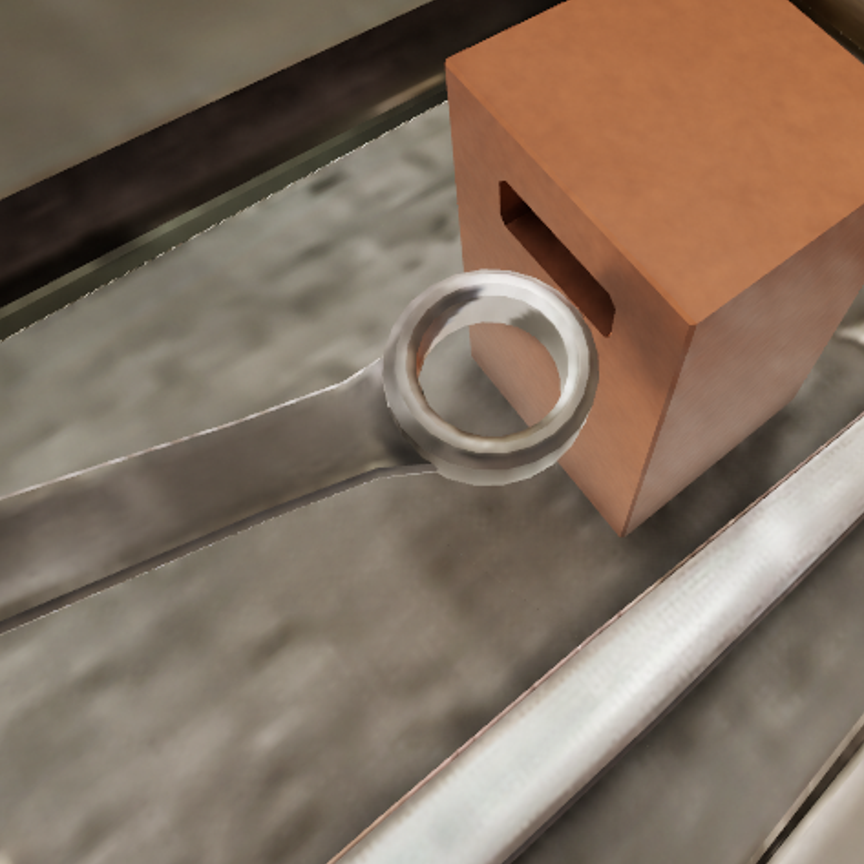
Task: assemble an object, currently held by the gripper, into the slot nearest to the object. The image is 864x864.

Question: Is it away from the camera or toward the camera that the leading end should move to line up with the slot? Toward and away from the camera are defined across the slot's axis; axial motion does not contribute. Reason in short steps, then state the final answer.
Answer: Leading end at (586, 340), slot at (554, 258)
Gap along the axis ≈ 7.1 mm
Pushed straight in, it lands at (634, 307)
Its miss has a component of 40.5 px toward the camera
Scale that way ≈ 3.07 px/mm
Offset = 40.5 / 3.07 = 13.2 mm
Answer: away
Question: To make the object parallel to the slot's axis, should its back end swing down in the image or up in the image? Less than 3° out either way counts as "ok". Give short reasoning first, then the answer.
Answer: Leading end at (586, 340)
50 mm back along its center line: (95, 524)
If it were straight, that would be at (145, 641)
The difference has a component of 126.6 px up in the image
At about 11.07 px/mm, that's 126.6 / 11.07 = 11.4 mm
Its back end leans asin(11.4 / 50) = 13° that way, so its leading end points down in the image
Answer: down
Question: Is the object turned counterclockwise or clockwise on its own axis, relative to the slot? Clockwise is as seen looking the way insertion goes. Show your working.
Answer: Across its leading end, its midline runs from (566, 297) to (607, 384)
Matched to the slot, that would run from (565, 300) to (607, 381)
So it's rolled about 7° clockwise
Answer: clockwise
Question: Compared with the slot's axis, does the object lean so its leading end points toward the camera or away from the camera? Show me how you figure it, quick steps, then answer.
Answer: If it were straight, the object would be seen about 71° from end-on
It's seen about 74° from end-on
Its back end leans 74 - 71 = 3° away from the camera, so its leading end points toward the camera
Answer: toward
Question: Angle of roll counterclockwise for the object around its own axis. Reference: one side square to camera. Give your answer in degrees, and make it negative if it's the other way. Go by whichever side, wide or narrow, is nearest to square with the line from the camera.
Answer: 18
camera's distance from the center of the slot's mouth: 12.0 cm
